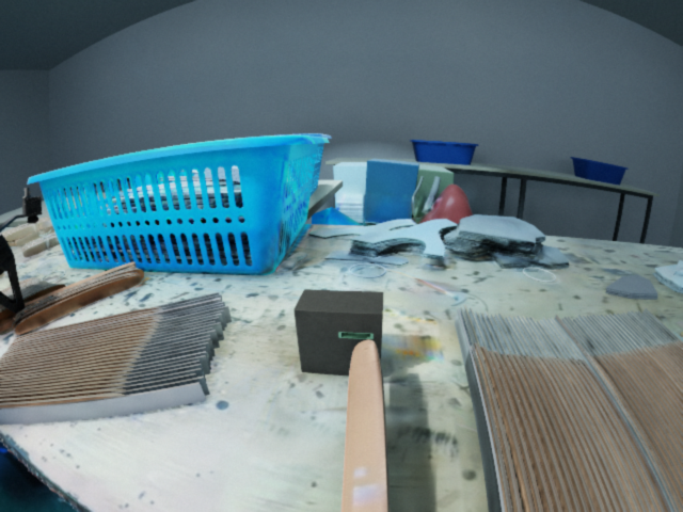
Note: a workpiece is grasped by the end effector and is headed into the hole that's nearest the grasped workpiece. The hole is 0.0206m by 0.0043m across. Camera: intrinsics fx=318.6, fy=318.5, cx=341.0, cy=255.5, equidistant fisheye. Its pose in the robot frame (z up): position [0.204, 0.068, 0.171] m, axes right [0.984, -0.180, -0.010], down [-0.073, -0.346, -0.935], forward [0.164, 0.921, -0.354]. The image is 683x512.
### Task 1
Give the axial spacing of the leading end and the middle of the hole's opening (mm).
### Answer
8.1 mm

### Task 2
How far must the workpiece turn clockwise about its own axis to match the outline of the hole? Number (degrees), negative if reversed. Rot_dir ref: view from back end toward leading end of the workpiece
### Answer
22

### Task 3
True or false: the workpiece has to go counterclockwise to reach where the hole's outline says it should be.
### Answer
False.

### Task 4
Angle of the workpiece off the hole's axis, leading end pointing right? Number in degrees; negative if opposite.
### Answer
-5

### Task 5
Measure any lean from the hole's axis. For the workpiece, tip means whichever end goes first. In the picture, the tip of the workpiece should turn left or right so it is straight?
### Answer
right

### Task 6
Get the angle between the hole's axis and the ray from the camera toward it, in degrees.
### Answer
35°

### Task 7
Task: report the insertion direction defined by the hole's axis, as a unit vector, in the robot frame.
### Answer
[0.31, 0.95, 0.00]

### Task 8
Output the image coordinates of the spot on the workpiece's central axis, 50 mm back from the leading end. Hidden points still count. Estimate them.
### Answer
(365, 398)

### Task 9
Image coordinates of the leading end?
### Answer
(364, 342)

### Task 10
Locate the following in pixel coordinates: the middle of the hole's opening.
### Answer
(355, 335)

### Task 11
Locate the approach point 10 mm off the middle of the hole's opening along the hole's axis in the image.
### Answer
(354, 344)

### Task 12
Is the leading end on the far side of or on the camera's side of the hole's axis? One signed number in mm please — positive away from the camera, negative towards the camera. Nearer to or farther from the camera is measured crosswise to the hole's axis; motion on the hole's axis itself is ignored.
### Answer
-1.3

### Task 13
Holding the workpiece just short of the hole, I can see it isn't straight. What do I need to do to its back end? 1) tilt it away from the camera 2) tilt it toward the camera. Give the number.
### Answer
2

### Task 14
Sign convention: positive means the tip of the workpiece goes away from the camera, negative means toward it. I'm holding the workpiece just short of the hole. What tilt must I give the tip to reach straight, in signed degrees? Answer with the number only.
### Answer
4

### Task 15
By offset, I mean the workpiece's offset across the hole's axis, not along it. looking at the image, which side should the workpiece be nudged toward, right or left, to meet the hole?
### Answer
left

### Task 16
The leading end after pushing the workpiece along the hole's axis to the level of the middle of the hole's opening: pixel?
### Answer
(365, 335)

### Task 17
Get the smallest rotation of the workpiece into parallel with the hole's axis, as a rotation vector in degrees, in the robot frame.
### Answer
[-4, 1, -5]

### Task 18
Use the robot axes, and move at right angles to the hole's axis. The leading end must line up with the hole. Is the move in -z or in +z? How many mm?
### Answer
-z, 0.6 mm

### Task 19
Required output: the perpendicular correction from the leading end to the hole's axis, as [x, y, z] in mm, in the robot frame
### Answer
[-6.6, 2.1, -0.6]

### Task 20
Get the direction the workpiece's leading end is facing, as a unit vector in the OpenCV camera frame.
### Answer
[0.05, -0.42, 0.91]
